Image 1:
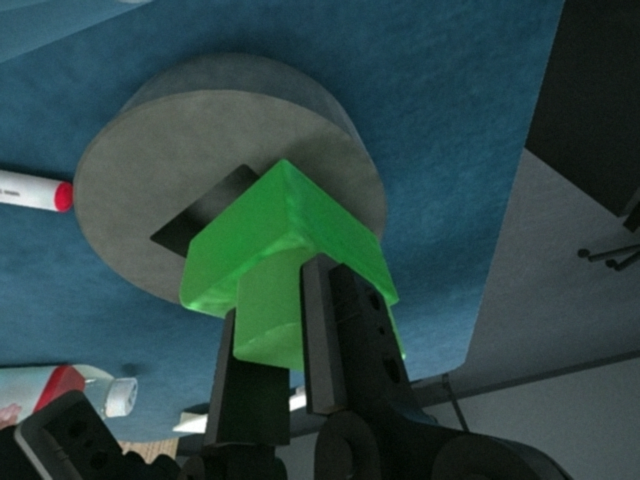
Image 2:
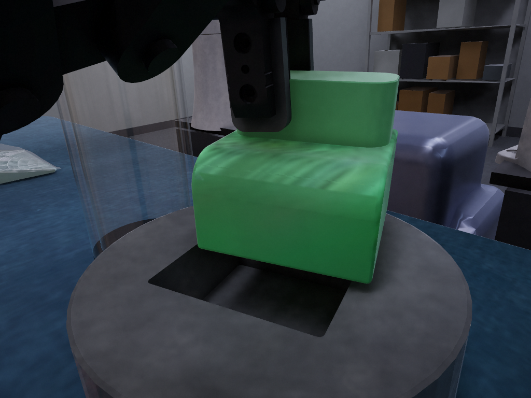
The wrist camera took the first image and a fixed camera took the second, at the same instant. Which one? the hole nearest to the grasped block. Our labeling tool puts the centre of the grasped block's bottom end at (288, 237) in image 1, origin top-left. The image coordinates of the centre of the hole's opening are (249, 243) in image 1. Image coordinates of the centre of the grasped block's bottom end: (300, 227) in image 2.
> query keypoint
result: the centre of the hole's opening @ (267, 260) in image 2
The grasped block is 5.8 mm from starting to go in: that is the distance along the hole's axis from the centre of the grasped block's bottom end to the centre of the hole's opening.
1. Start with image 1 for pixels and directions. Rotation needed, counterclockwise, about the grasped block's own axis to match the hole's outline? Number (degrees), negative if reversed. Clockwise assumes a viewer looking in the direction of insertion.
-6
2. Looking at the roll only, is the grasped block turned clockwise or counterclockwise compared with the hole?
Counterclockwise
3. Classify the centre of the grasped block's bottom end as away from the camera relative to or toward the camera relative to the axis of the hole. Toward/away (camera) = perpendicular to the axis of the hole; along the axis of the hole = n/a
Toward
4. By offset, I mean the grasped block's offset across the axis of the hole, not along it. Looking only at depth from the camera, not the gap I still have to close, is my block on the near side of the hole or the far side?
It's on the near side.
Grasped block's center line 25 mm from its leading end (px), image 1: (292, 282)
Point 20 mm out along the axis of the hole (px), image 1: (247, 275)
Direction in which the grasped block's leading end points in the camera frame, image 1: [-0.14, -0.76, 0.64]
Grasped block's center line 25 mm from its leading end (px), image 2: (302, 171)
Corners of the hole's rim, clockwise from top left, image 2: (145, 282), (235, 215), (372, 240), (322, 338)
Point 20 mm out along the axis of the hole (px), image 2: (265, 212)
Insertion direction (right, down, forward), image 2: [0.04, 0.93, 0.38]
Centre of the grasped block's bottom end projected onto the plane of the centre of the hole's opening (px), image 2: (300, 239)
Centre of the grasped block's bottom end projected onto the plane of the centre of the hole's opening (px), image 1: (288, 229)
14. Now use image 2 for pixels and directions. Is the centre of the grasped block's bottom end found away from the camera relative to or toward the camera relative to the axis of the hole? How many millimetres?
16.1 mm away
